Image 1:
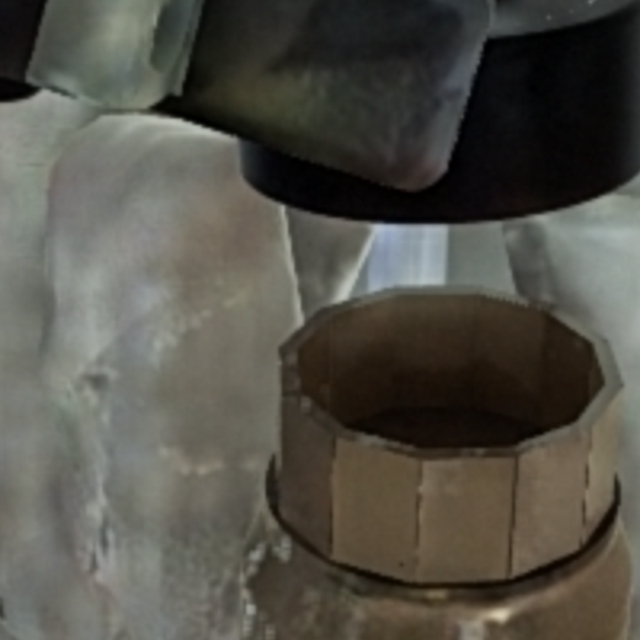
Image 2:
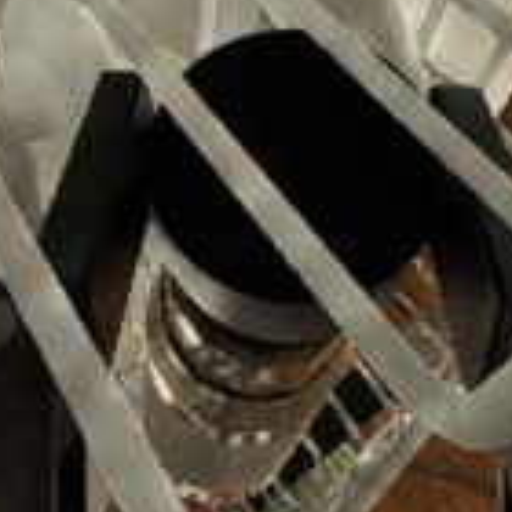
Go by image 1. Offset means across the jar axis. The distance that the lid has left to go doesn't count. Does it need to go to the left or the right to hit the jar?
right
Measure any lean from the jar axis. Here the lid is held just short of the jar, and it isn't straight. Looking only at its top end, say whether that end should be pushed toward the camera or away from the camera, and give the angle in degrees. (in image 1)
Toward the camera, 7°
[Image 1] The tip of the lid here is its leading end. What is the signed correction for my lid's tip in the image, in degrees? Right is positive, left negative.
-5°
